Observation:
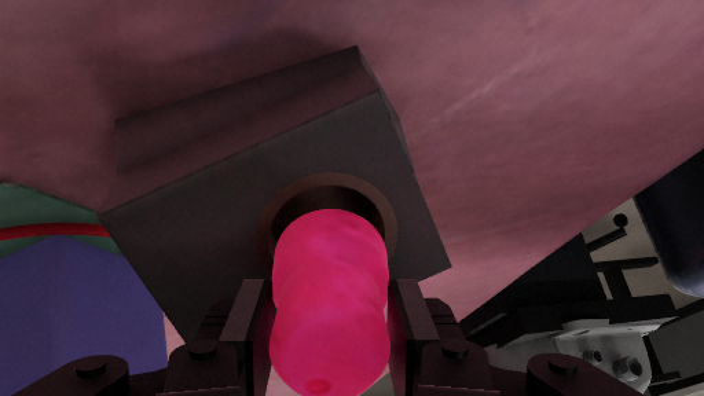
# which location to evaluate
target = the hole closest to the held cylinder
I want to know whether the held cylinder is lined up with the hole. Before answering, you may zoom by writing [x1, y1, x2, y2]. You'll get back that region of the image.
[150, 66, 480, 396]
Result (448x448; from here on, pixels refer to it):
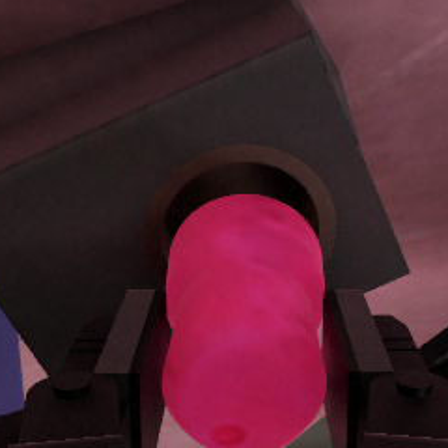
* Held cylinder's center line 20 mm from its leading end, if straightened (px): (256, 309)
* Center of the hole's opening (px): (241, 234)
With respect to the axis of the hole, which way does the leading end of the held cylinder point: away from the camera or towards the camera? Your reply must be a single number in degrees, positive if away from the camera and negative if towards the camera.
1
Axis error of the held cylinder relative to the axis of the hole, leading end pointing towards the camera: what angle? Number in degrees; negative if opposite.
-1
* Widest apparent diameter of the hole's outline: 159 px
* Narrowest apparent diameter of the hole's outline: 138 px
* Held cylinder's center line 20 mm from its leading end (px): (245, 309)
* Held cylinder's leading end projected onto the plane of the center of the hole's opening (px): (241, 241)
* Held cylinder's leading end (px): (245, 258)
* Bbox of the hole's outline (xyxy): [161, 162, 319, 301]
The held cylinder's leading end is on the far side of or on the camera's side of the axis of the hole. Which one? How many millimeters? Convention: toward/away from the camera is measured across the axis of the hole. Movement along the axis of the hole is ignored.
1.8 mm to the far side
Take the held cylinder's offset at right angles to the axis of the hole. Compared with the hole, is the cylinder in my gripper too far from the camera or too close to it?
It's too far from the camera.
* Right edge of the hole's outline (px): (318, 216)
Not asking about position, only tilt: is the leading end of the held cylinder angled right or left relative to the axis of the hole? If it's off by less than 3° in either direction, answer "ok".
Right
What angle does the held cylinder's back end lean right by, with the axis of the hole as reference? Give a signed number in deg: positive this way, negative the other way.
-6
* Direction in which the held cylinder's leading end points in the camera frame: [-0.03, -0.42, 0.91]
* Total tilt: 7°
